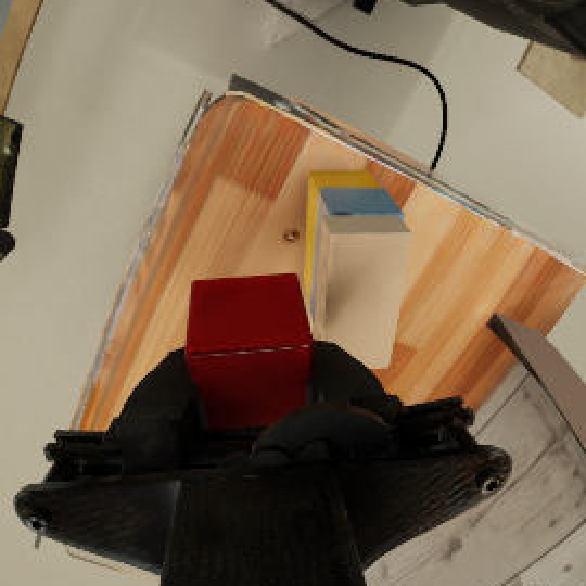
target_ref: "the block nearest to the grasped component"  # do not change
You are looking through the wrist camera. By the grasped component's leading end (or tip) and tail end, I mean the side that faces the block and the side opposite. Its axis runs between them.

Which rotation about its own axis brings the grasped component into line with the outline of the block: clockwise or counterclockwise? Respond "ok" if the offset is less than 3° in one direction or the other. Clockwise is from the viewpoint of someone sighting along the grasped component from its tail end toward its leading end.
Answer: clockwise

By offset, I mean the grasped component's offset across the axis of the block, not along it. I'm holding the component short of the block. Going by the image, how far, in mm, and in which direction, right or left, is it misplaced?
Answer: 39.2 mm, left

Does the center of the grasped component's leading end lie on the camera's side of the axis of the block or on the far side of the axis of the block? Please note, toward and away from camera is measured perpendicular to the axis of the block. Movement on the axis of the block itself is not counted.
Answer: camera's side

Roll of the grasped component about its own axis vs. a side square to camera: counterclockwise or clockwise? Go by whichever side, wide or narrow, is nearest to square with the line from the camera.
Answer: counterclockwise

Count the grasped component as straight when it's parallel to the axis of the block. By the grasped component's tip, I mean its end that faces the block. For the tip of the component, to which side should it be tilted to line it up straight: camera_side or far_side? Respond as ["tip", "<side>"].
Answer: ["tip", "far_side"]

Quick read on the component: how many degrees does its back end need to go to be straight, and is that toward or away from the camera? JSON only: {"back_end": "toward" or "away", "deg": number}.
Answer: {"back_end": "toward", "deg": 6}

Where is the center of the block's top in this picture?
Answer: (363, 308)

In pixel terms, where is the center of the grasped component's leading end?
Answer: (253, 351)

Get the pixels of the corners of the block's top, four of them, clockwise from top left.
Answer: (329, 233), (413, 232), (389, 368), (317, 373)

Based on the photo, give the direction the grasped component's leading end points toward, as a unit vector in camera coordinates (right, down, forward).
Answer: [-0.08, -0.45, 0.89]

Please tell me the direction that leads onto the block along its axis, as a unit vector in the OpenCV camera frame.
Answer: [-0.07, -0.35, 0.93]

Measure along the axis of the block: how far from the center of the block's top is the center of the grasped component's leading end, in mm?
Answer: 21.1 mm

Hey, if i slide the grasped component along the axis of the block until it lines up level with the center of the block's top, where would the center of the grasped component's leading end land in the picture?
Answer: (251, 313)
